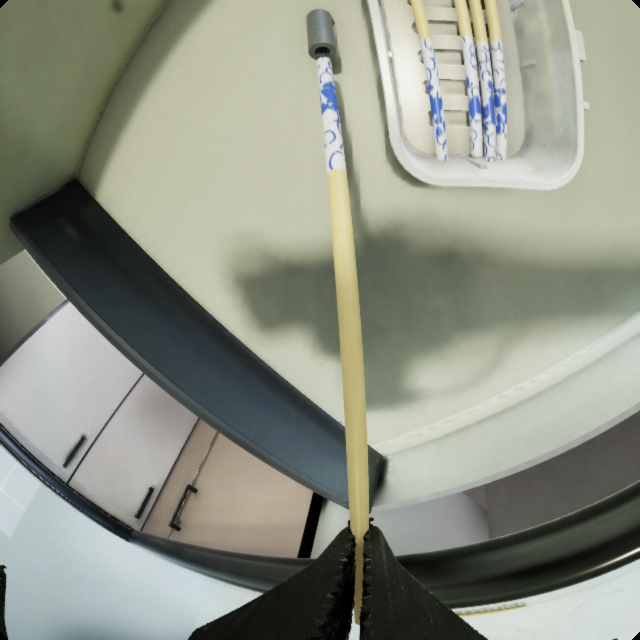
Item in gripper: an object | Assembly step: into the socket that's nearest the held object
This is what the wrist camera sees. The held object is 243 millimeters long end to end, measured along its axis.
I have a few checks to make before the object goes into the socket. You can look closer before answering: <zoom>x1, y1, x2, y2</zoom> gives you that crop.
<zoom>290, 20, 390, 120</zoom>
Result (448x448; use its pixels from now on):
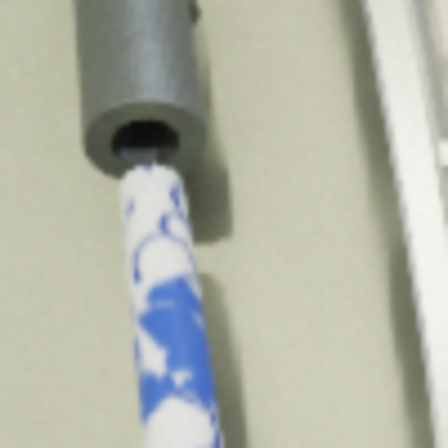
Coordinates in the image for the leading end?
(150, 186)
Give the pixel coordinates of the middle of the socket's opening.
(145, 142)
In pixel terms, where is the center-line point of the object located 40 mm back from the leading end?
(178, 405)
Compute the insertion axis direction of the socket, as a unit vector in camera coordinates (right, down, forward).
[-0.05, -1.00, -0.01]
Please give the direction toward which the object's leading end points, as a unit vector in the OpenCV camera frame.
[-0.06, -0.99, 0.15]
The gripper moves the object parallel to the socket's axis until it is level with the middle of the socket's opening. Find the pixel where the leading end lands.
(146, 140)
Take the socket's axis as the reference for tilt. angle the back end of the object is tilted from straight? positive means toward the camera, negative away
+9°
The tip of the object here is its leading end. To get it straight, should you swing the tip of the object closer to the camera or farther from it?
closer
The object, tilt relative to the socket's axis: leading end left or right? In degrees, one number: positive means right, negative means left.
-1
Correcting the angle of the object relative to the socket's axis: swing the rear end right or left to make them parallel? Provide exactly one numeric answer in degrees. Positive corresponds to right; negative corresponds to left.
-1
